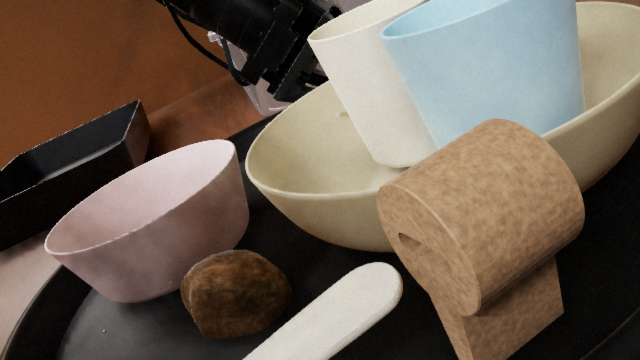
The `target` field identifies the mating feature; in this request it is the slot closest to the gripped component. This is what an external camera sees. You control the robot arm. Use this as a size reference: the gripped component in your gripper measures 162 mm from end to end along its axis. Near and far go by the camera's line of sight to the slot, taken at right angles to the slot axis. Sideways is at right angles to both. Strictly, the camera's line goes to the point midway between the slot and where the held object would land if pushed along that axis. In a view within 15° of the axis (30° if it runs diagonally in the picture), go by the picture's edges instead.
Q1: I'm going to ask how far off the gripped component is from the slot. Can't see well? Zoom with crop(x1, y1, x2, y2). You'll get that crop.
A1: crop(220, 80, 500, 360)
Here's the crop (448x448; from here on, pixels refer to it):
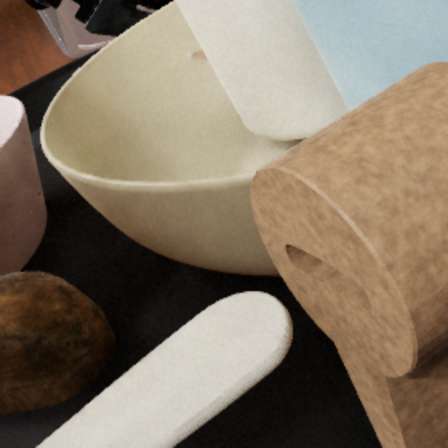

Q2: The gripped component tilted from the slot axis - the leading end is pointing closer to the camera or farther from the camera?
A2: closer

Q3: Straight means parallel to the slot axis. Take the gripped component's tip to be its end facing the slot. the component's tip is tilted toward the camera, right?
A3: yes

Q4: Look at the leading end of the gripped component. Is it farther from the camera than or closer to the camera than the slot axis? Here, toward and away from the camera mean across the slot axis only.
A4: farther

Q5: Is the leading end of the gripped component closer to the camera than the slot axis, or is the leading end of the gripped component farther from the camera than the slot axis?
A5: farther

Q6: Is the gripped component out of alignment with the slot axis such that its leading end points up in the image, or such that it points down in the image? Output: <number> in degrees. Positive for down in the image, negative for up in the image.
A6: -5

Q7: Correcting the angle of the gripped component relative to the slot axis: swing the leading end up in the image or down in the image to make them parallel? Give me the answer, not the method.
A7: down
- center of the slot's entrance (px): x=324, y=273
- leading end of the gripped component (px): x=278, y=300
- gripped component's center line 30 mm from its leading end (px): x=148, y=409
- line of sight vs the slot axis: 69°
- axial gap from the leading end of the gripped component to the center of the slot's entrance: 7 mm
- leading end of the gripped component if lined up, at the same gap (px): x=294, y=293
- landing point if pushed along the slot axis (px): x=306, y=281
